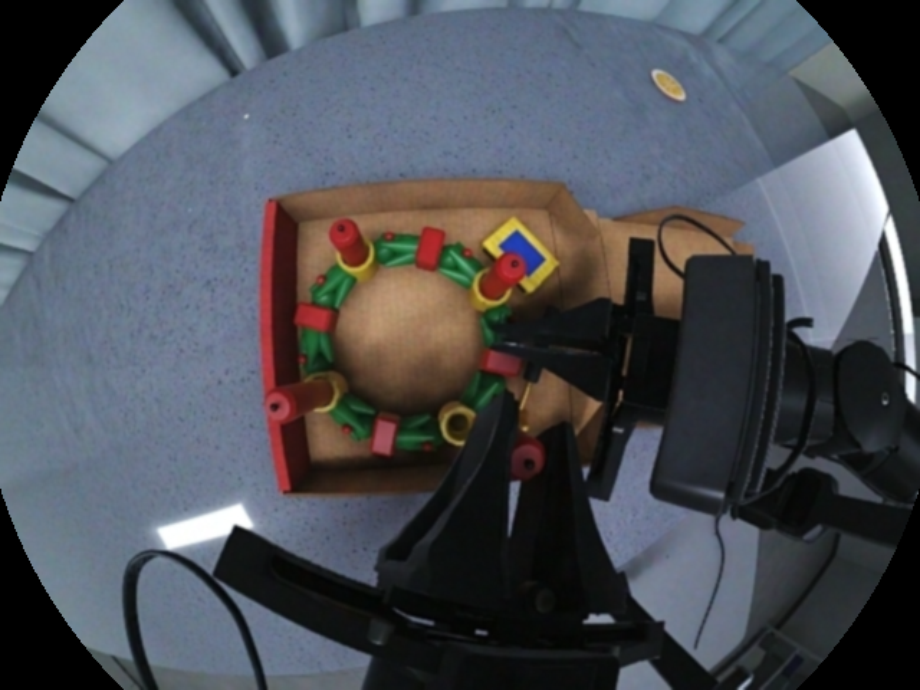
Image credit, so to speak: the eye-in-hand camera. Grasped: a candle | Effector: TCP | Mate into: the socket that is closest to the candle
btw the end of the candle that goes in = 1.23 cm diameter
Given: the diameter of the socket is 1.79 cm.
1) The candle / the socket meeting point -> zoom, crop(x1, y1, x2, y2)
crop(400, 360, 550, 510)
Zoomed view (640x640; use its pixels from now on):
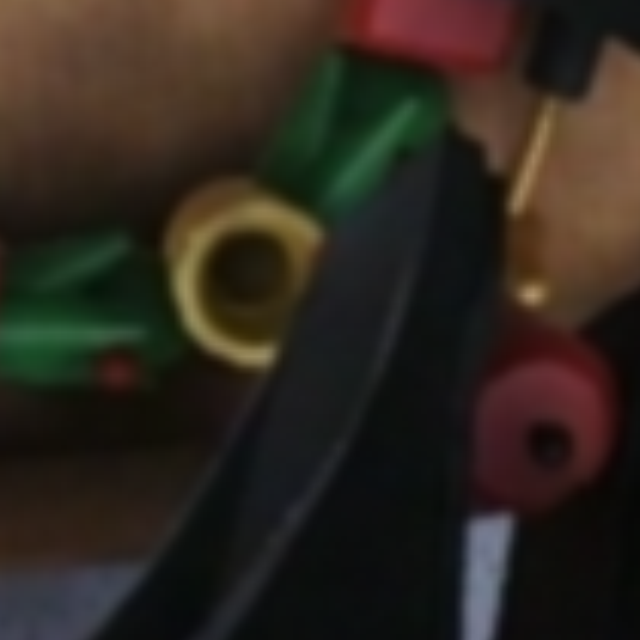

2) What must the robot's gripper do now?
Move the candle 9.2 mm left and 6.9 mm toward the bottom of the picture. Then slide it straight in.

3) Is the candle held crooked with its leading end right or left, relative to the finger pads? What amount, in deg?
right, 4°

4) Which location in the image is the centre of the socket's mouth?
[259, 283]

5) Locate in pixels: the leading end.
[355, 267]

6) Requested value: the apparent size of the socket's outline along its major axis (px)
130 px

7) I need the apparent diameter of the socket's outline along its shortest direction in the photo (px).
125 px

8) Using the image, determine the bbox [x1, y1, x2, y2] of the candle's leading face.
[307, 219, 402, 313]

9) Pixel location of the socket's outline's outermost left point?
[193, 285]

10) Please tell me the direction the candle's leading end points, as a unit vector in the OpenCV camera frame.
[-0.14, 0.04, 0.99]

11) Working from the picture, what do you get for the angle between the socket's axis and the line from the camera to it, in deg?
13°

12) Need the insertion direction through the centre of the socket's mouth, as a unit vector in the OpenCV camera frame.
[-0.12, 0.04, 0.99]

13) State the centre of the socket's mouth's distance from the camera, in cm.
20.2 cm

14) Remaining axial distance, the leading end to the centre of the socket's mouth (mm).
Hard to tell when looking along the axis: roughly 20 to 41 mm. A look from the side would settle it.

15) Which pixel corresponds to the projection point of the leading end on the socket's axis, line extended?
[282, 322]
